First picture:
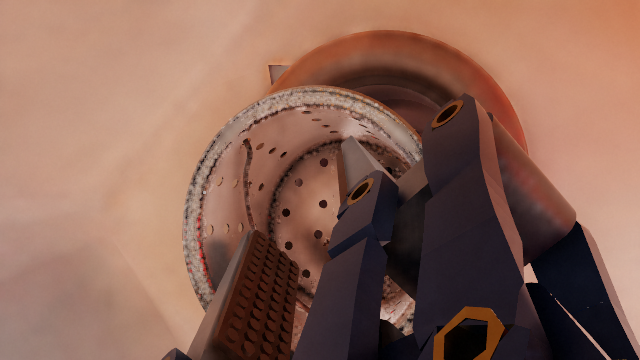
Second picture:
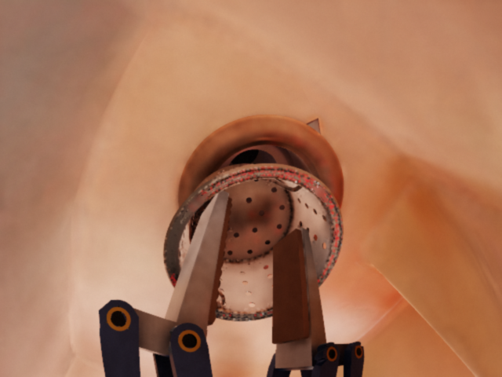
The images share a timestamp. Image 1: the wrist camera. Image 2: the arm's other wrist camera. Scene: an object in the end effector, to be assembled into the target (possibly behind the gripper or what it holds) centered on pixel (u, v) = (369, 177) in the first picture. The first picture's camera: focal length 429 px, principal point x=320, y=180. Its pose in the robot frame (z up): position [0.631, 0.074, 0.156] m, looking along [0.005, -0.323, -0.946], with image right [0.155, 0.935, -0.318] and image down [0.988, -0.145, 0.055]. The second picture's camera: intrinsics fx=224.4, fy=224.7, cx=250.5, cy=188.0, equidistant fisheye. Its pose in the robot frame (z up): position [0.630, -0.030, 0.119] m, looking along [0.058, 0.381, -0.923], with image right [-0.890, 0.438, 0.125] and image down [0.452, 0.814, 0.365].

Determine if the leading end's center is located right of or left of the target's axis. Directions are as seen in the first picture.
Left

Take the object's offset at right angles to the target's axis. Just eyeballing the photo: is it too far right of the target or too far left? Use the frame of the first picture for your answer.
It's too far left.

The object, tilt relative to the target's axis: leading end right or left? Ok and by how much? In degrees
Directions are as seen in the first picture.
Right, 1.8°

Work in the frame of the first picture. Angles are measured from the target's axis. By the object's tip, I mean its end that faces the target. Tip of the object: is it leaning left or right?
Right.

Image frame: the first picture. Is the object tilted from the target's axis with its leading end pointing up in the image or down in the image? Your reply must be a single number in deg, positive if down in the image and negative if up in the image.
6.8

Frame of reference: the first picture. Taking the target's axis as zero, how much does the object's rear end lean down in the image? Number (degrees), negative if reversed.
-6.8

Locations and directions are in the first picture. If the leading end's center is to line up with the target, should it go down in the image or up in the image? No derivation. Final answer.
Up

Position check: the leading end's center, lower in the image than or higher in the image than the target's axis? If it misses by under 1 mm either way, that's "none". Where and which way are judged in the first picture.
Lower

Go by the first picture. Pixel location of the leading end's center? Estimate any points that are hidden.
x=346, y=223

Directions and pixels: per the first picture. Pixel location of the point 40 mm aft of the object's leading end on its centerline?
x=304, y=228

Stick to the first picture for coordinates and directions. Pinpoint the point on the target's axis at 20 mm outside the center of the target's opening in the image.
x=357, y=180

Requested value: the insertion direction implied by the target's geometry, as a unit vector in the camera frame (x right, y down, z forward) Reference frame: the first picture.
[0.32, -0.05, 0.95]

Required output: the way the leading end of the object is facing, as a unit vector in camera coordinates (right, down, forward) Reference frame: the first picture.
[0.35, 0.06, 0.94]

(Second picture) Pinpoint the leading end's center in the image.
x=242, y=217

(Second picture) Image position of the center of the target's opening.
x=266, y=205

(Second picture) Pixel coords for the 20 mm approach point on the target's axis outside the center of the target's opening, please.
x=273, y=220

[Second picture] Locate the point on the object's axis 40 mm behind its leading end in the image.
x=260, y=257

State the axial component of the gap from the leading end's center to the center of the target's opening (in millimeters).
15 mm

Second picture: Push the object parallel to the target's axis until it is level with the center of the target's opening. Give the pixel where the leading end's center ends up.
x=240, y=206

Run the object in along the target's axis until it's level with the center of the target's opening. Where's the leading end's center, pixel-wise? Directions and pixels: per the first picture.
x=356, y=218

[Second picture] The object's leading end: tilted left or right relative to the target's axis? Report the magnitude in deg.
Left, 6.8°

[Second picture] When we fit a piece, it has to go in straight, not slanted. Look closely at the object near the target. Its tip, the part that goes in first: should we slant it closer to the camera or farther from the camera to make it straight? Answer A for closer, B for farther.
A

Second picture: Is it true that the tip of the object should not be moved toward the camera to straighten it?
No
